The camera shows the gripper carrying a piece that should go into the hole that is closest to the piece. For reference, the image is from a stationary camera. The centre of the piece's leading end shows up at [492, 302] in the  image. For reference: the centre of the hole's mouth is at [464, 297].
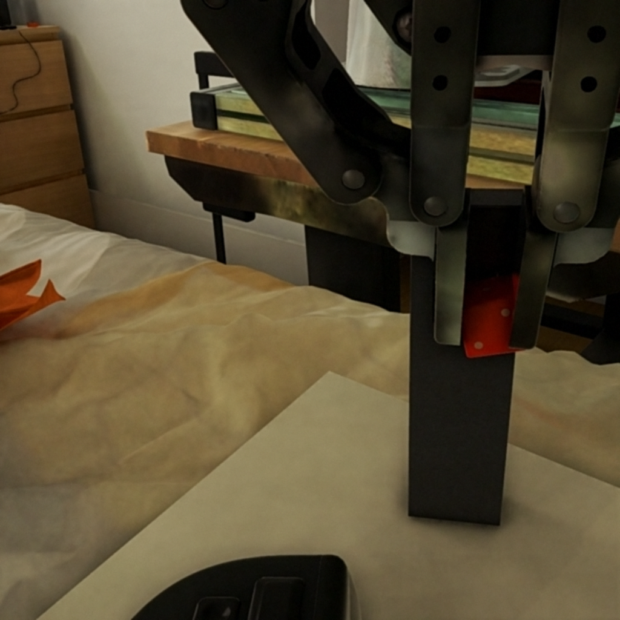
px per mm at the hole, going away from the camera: 3.1
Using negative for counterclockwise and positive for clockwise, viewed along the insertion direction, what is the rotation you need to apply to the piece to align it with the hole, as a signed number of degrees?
+13°
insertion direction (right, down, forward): [0.21, -0.45, 0.87]
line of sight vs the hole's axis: 26 degrees
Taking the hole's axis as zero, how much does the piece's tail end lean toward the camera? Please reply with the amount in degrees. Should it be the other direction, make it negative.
1
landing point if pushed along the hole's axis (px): [491, 296]
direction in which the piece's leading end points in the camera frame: [0.23, -0.44, 0.87]
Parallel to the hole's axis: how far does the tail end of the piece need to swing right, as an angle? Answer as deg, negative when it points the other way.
1
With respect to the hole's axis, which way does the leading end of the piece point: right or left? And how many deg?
1 degree right
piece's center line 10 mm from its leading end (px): [491, 318]
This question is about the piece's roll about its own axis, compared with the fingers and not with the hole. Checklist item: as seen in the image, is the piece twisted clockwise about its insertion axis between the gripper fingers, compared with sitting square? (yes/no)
No
